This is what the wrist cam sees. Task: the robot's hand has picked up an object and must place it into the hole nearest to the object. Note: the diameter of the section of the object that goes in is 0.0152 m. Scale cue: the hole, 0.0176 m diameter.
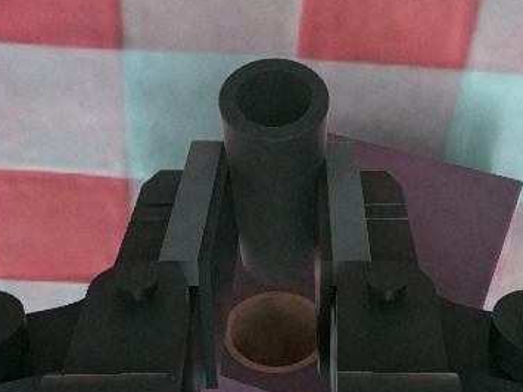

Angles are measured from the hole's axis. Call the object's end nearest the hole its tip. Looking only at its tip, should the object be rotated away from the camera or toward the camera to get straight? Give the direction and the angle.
Toward the camera, 15°
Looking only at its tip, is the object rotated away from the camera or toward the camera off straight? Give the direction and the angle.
Away from the camera, 15°
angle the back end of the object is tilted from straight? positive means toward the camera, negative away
+15°
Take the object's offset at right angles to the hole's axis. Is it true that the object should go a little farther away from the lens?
No
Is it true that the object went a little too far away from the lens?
Yes
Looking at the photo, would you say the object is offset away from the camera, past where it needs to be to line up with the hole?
Yes
